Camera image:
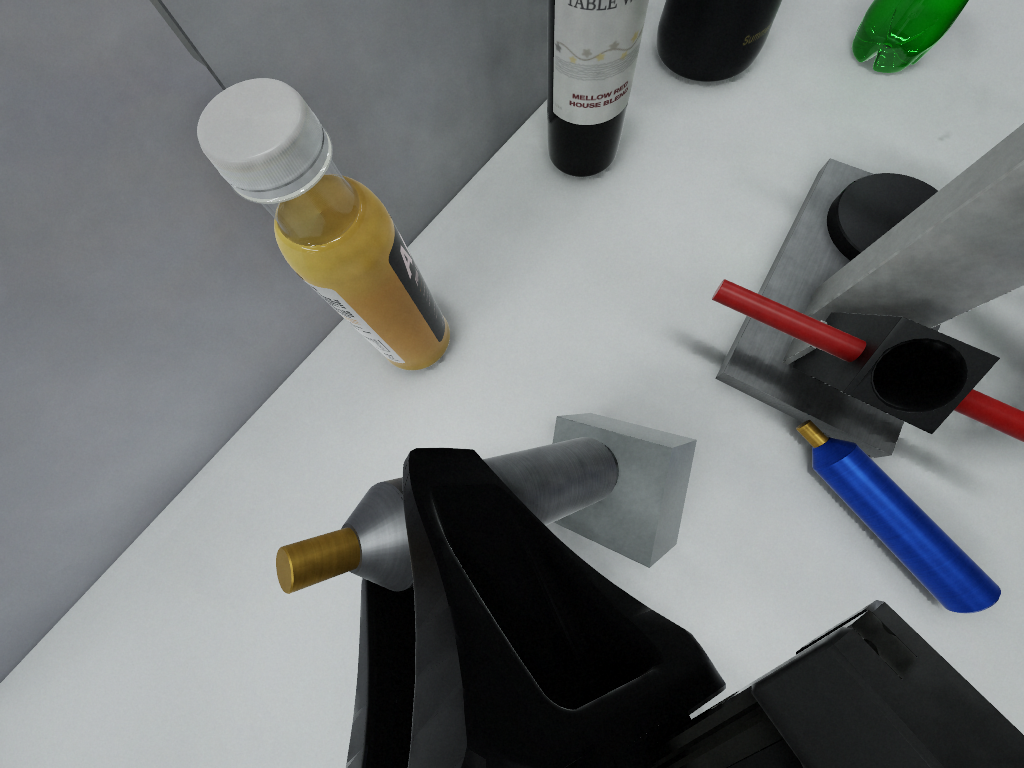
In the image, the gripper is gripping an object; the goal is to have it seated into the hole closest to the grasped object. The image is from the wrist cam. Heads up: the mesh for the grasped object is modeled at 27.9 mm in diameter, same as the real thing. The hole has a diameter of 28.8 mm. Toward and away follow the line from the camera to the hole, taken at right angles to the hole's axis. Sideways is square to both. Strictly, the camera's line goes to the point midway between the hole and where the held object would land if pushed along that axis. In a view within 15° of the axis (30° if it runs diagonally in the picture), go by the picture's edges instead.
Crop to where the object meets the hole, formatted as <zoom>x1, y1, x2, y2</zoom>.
<zoom>480, 330, 720, 570</zoom>
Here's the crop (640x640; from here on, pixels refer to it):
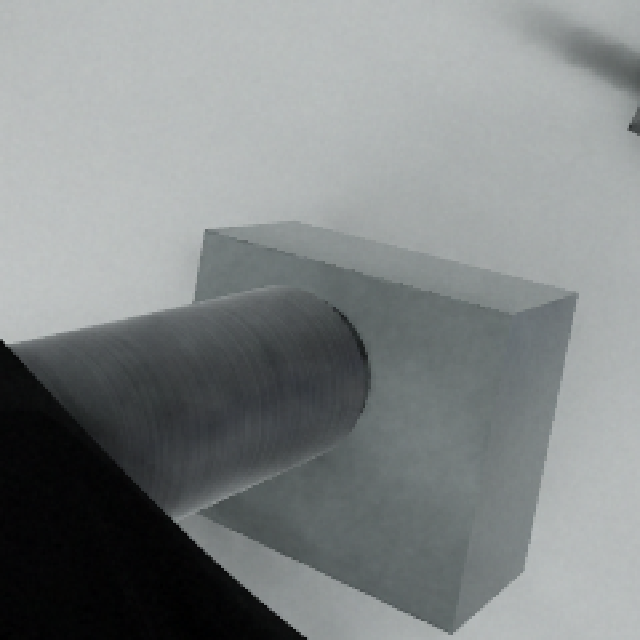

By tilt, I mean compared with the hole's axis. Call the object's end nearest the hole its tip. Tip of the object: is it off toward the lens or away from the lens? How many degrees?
Toward the lens, 3°

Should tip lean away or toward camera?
away

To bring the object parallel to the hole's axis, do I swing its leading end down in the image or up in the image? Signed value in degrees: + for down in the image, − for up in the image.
1

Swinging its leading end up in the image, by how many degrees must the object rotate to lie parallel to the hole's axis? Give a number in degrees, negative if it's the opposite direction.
-1

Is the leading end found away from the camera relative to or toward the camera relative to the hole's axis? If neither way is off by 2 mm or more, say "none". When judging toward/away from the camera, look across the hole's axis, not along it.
Toward

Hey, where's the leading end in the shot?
(292, 369)

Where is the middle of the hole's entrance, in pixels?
(302, 367)

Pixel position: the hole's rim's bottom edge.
(326, 440)

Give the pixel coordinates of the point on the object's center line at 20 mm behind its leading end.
(221, 392)

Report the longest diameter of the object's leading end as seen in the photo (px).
175

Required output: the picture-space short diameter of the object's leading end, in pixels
141

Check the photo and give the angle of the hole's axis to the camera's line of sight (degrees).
30

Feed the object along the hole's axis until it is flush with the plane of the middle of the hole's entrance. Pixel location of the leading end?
(379, 342)
